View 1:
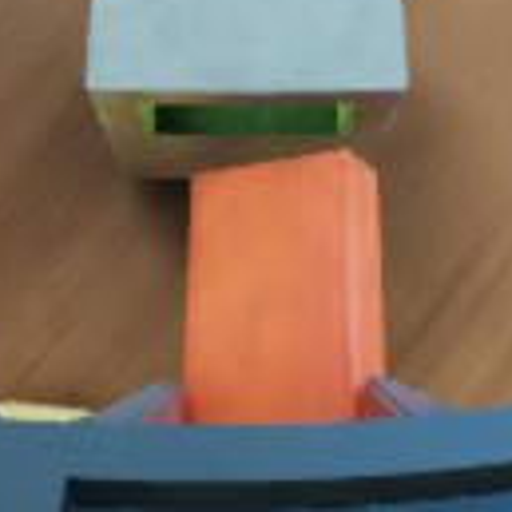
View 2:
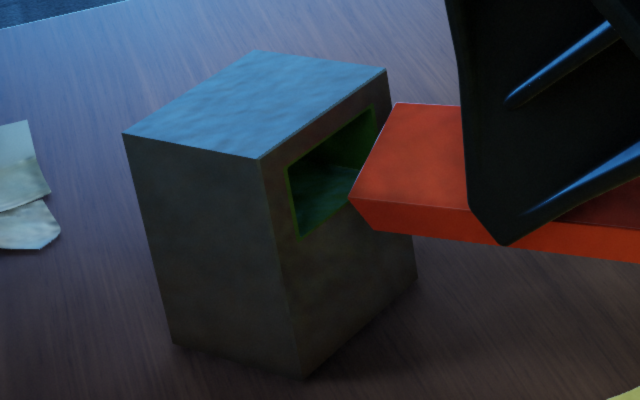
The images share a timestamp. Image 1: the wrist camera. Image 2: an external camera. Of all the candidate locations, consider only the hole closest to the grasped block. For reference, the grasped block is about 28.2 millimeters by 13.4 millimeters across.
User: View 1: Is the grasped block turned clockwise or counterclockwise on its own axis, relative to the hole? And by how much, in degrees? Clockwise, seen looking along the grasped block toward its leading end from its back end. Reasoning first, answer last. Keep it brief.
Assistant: Across its leading end, its midline runs from [210, 184] to [362, 159]
Matched to the hole, that would run from [199, 172] to [368, 172]
So it's rolled about 28° counterclockwise
Answer: counterclockwise, 28°

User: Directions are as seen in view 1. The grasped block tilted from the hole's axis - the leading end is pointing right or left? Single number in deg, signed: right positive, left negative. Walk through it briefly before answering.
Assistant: Leading end at [284, 173]
30 mm back along its center line: [283, 346]
If it were straight, that would be at [285, 348]
The difference has a component of 1.5 px left
At about 6.4 px/mm, that's 1.5 / 6.4 = 0.2 mm
Its back end leans asin(0.2 / 30) = 0° that way
Answer: 0

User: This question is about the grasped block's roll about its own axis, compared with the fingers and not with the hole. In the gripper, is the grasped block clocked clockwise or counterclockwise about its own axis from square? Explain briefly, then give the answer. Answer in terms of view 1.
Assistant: Across its leading end, its midline runs from [210, 184] to [362, 159]
Square in the fingers, that would run from [199, 173] to [368, 171]
So it's rolled about 26° counterclockwise
Answer: counterclockwise

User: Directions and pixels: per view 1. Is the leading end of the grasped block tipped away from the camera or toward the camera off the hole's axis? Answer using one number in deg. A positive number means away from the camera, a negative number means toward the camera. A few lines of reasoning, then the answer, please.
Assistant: If it were straight, the grasped block would be seen about 76° from end-on
It's seen about 71° from end-on
Its back end leans 76 - 71 = 5° toward the camera, so its leading end points away from the camera
Answer: 5
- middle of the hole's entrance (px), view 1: [246, 120]
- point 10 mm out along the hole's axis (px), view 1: [245, 176]
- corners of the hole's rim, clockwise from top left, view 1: [144, 103], [348, 103], [338, 134], [153, 134]
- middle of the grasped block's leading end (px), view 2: [384, 165]
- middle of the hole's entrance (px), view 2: [336, 171]
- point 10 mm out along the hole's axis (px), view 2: [370, 178]
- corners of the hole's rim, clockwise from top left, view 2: [286, 168], [370, 107], [381, 174], [300, 238]
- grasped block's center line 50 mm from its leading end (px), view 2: [568, 182]
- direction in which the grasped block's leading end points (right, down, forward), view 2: [-0.76, -0.09, 0.64]
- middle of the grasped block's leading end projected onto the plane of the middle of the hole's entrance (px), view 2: [351, 159]
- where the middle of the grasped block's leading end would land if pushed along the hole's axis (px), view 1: [283, 120]
